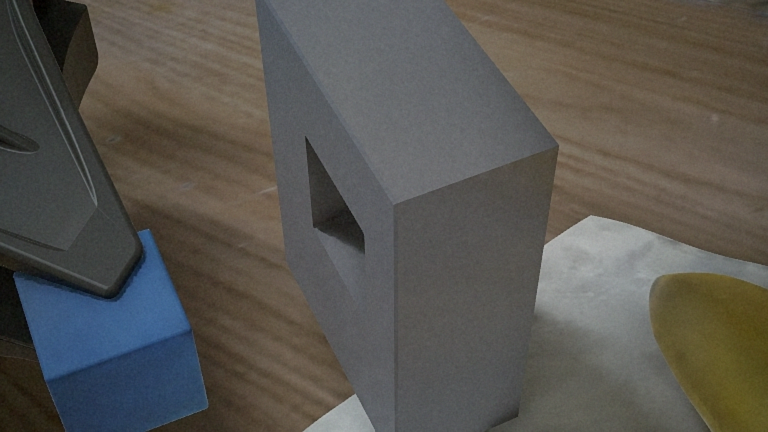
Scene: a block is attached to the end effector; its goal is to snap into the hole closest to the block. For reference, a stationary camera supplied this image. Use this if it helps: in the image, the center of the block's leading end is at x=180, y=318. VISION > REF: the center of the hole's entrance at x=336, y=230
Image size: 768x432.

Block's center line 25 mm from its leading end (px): x=47, y=364
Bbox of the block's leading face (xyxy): [149, 226, 209, 408]
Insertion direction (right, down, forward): [0.91, -0.33, 0.27]
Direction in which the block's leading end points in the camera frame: [0.91, -0.31, 0.27]
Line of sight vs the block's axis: 85 degrees
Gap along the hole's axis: 34.2 mm
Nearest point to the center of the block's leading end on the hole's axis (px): x=169, y=290
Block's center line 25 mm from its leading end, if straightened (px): x=48, y=366
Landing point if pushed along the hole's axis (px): x=347, y=257
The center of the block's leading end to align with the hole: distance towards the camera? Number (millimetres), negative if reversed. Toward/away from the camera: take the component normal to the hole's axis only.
-0.7
